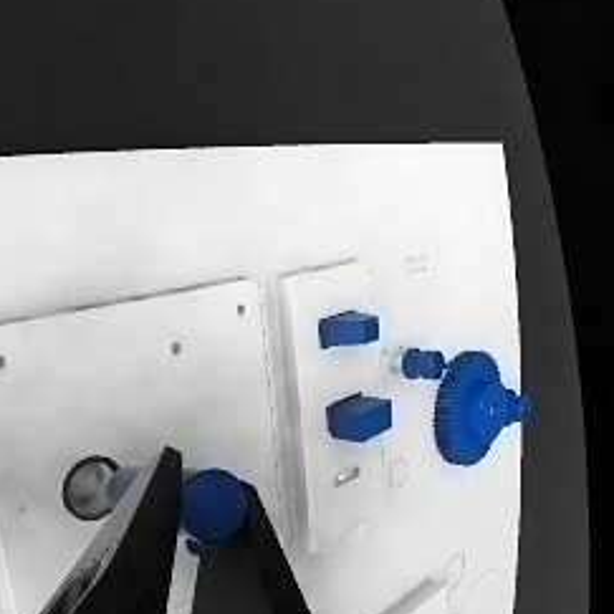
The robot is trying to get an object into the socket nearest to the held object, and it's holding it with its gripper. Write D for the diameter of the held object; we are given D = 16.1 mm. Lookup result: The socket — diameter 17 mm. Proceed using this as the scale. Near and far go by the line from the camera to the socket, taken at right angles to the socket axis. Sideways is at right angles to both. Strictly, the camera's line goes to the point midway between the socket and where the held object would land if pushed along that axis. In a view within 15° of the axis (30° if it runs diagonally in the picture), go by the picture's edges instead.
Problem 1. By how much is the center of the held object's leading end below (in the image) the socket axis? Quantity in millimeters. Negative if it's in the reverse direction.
-4
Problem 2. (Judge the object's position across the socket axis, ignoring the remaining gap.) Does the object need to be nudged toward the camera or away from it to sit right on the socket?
Away from it
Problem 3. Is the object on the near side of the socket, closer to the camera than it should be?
Yes
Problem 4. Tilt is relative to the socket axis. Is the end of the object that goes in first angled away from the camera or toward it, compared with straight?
away
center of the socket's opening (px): (93, 488)
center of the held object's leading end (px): (134, 492)
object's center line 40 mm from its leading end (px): (195, 503)
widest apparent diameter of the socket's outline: 54 px
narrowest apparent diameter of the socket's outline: 46 px
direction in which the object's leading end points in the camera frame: [-0.39, 0.29, 0.87]
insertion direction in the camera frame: [-0.59, 0.06, 0.80]
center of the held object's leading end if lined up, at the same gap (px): (140, 512)
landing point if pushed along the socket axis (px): (87, 470)
